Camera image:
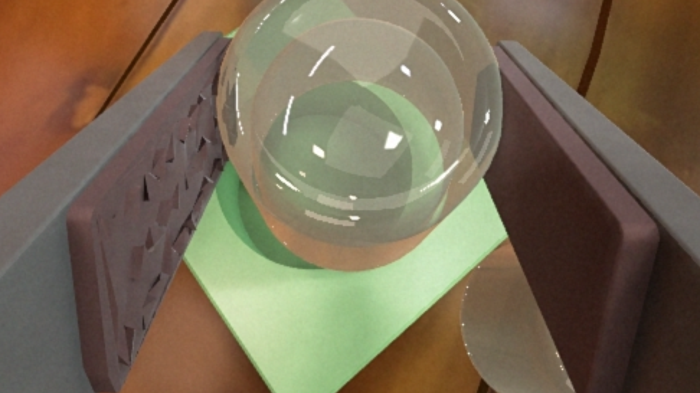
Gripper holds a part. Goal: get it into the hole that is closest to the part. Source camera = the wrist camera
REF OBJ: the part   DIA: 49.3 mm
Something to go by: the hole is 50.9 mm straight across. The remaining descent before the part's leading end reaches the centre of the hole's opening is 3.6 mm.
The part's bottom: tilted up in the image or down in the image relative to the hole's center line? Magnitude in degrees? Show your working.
Bottom at [351, 168]
50 mm back along its center line: [357, 113]
If it were straight, that would be at [358, 104]
The difference has a component of 8.6 px down in the image
At about 5.66 px/mm, that's 8.6 / 5.66 = 1.5 mm
Its rear end leans asin(1.5 / 50) = 2° that way, so its bottom points up in the image
So: up, 2 degrees
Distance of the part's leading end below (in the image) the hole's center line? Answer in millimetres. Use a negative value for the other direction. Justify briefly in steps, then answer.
Bottom at [351, 168], hole at [314, 165]
Gap along the axis ≈ 3.6 mm
Pushed straight in, it lands at [350, 171]
Its miss has a component of 5.5 px down in the image
Scale that way ≈ 3.83 px/mm
Offset = 5.5 / 3.83 = 1.4 mm
So: 1.4
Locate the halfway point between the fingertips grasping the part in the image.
[357, 93]
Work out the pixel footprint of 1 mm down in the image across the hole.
3.8
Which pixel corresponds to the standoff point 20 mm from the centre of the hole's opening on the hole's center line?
[310, 145]
